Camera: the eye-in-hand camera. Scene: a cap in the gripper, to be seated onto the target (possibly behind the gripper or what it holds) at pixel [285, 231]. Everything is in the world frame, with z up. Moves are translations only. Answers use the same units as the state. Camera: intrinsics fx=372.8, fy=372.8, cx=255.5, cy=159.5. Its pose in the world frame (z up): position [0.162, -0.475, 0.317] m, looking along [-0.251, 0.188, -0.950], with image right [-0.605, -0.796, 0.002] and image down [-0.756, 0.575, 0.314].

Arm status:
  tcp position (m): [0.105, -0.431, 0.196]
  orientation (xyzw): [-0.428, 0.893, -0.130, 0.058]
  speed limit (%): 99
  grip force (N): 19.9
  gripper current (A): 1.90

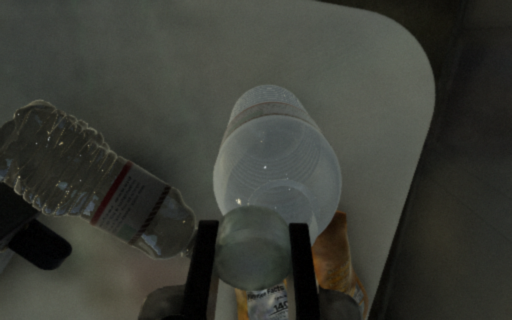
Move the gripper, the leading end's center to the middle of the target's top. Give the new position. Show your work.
Now at [0.105, -0.431, 0.196]
Move by [-0.007, -0.010, -0.004]
x: 0.105 - 0.007 = 0.098
y: -0.431 - 0.010 = -0.441
z: 0.196 - 0.004 = 0.192
=> [0.098, -0.441, 0.192]
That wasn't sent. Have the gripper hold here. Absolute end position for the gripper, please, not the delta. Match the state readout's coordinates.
[0.105, -0.431, 0.196]
